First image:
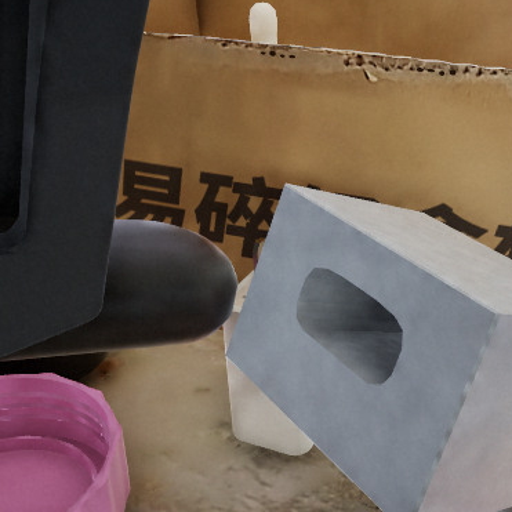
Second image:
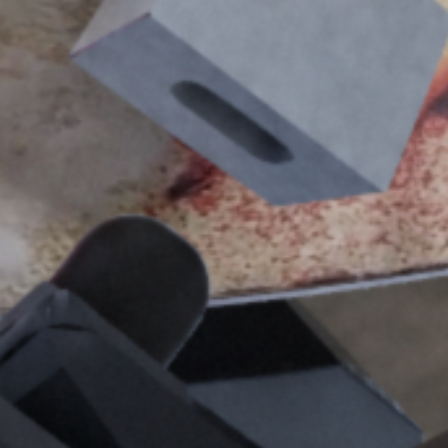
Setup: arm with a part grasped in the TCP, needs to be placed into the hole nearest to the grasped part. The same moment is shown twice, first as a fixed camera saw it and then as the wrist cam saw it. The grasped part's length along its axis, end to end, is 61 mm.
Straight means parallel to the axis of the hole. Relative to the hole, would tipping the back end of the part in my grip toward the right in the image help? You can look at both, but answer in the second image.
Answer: Yes

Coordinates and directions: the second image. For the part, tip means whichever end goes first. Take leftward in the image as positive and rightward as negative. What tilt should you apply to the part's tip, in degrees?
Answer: 8°

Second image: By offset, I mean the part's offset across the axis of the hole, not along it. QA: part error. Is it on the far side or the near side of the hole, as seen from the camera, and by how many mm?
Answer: Near side, 7.0 mm

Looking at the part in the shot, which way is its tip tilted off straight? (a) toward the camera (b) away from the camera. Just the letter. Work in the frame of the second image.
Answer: a

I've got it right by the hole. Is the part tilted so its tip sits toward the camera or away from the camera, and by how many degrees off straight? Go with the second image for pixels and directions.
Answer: Tip toward the camera, 6°
